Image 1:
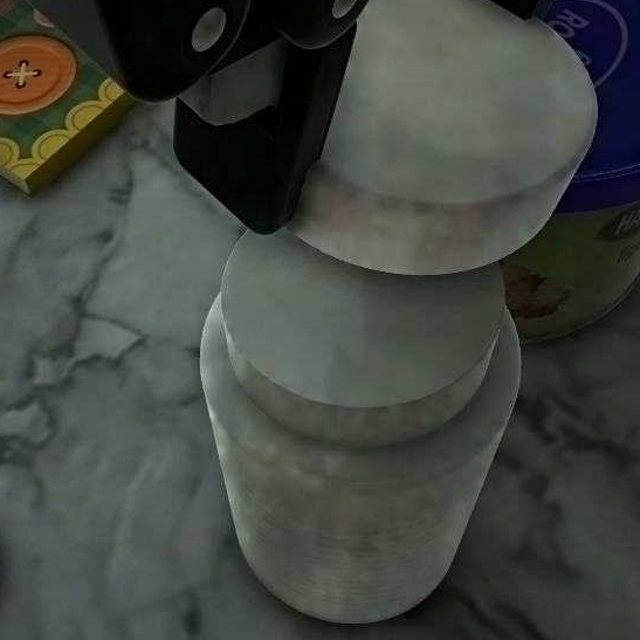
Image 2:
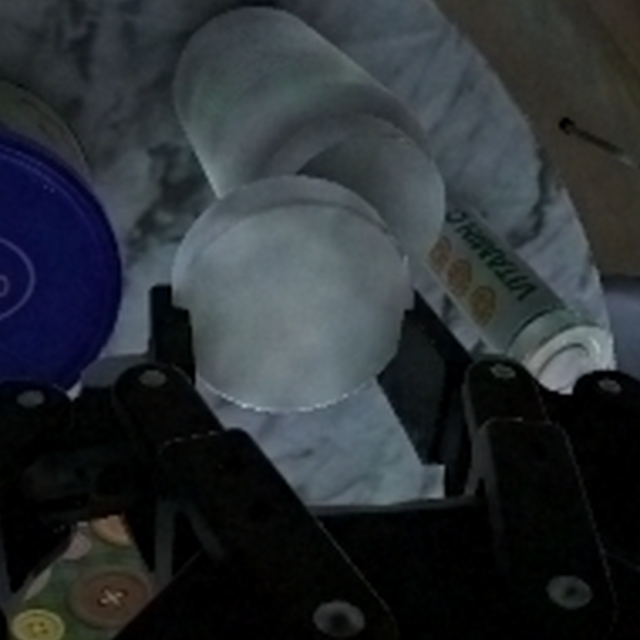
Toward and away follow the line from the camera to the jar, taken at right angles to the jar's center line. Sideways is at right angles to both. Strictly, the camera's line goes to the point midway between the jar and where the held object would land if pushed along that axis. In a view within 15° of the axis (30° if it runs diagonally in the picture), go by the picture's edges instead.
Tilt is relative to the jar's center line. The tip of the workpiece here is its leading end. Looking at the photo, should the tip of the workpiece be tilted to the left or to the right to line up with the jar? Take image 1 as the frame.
To the right.
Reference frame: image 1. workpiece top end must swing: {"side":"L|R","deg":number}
{"side":"L","deg":9}
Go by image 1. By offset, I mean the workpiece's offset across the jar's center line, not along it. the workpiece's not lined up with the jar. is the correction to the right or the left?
to the left
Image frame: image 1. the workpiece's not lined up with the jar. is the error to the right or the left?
to the right
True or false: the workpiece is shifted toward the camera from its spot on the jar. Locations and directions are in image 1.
False
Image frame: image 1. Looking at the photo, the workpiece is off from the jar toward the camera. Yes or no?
No
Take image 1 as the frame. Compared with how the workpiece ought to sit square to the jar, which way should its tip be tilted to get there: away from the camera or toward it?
Away from the camera
